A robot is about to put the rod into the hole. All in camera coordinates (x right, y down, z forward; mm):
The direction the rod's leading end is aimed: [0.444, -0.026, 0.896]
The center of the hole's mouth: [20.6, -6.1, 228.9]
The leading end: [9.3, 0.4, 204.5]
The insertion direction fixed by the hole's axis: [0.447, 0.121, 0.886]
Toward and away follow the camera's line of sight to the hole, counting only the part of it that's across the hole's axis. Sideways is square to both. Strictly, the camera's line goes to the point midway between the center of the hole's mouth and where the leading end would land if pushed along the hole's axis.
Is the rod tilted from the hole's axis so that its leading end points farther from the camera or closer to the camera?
Farther
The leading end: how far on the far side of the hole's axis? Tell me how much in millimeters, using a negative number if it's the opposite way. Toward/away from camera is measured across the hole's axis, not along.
-3.9
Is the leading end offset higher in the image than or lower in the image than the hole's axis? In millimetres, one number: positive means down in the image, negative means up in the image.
8.9
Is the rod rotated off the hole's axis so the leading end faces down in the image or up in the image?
Up
